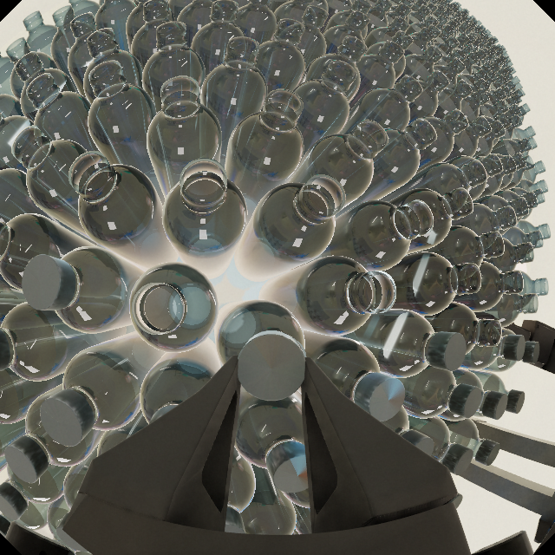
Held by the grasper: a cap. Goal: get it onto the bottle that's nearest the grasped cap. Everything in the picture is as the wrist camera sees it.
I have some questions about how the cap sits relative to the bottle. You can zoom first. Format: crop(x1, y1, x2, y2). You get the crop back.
crop(220, 280, 360, 420)
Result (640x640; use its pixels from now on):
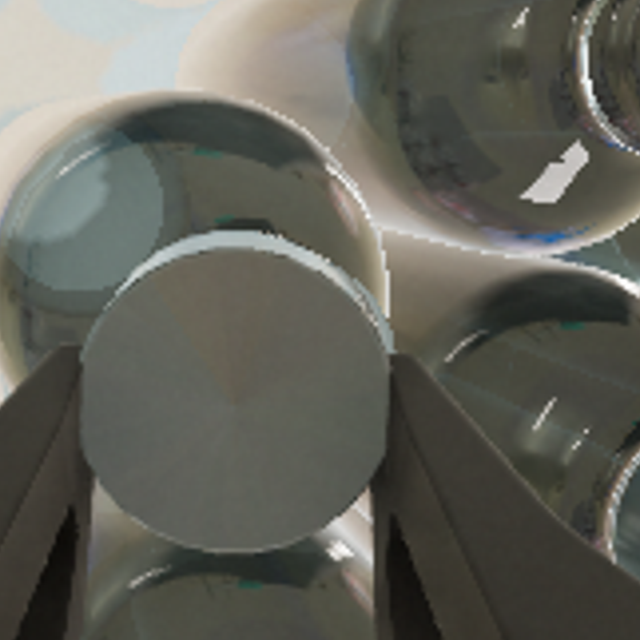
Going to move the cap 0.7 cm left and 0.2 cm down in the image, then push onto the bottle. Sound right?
No. That move goes the wrong way. Tilt the cap's rear end 13 degrees right, pivoting on its leading end. Shift the cap 0.7 cm right and 0.2 cm down in the image. Then guide it straight on.
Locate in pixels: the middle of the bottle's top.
(288, 370)
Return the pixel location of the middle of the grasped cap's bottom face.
(235, 368)
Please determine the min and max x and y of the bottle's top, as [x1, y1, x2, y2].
[176, 257, 396, 478]
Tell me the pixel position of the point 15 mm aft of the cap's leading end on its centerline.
(234, 401)
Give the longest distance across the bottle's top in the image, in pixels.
228 px
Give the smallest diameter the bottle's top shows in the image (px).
213 px
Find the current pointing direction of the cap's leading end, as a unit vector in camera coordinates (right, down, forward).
[-0.02, 0.12, 0.99]
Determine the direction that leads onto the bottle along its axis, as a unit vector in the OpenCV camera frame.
[-0.25, 0.10, 0.96]
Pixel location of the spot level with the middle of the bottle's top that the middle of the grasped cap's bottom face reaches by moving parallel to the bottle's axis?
(221, 355)
